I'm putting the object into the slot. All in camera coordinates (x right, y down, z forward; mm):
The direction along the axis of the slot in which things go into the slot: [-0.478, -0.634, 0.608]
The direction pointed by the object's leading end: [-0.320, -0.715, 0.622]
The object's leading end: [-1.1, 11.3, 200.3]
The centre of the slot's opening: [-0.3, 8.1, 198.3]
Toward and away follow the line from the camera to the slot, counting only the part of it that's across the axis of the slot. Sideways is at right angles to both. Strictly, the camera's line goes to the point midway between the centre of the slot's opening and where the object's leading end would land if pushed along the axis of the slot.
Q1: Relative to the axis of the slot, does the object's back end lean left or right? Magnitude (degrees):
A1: Left, 10°

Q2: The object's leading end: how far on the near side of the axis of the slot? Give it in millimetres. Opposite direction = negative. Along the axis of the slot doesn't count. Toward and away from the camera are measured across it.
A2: -2.9

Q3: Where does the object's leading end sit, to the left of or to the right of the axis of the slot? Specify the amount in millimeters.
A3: Left, 2.4 mm
